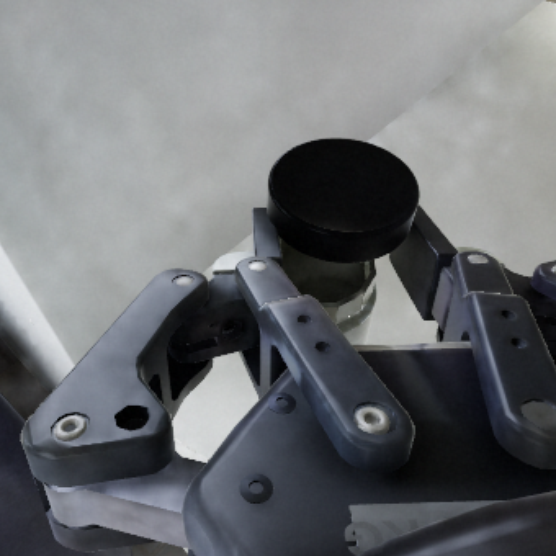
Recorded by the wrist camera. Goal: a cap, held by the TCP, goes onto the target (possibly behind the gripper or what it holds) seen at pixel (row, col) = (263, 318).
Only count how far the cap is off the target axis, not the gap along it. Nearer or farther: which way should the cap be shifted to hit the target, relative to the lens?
Nearer
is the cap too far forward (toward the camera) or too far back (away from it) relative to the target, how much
too far back, 4.2 mm
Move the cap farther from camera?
No
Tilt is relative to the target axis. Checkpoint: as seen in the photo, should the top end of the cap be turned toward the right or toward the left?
left
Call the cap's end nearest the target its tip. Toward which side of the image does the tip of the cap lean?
Left
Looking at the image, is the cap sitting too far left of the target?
No
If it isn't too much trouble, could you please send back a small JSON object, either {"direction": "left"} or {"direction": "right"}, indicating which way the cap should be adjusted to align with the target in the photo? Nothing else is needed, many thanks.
{"direction": "left"}
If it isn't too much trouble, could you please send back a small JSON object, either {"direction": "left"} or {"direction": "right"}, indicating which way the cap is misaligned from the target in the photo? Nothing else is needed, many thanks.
{"direction": "right"}
